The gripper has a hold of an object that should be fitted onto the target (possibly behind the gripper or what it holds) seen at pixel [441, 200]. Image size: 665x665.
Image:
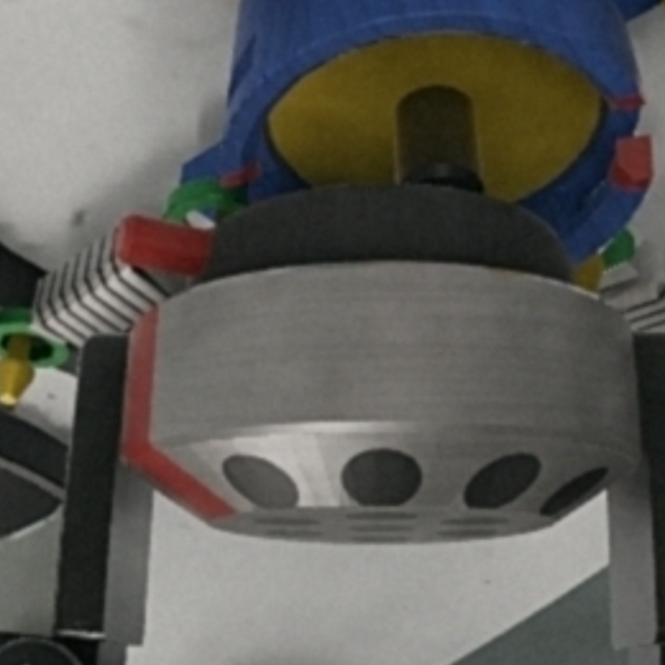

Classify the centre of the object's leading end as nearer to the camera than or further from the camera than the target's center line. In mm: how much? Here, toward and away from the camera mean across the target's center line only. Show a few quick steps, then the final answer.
Leading end at (381, 259), target at (441, 200)
Gap along the axis ≈ 8.4 mm
Pushed straight on, it lands at (380, 209)
Its miss has a component of 6.4 px further from the camera
Scale that way ≈ 4.69 px/mm
Offset = 6.4 / 4.69 = 1.4 mm
Answer: Further, 1.4 mm
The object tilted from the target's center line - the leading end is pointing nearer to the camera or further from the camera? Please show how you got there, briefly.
If it were straight, the object would be seen about 54° from end-on
It's seen about 69° from end-on
Its rear end leans 69 - 54 = 15° further from the camera, so its leading end points nearer to the camera
Answer: Nearer
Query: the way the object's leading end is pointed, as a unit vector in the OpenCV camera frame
[0.02, -0.90, 0.44]
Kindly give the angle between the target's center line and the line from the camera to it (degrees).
51 degrees
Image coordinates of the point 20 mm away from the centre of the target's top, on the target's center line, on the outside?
(449, 325)
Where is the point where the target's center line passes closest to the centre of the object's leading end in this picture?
(444, 250)
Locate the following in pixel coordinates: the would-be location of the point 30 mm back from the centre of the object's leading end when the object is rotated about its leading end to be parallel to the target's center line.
(383, 468)
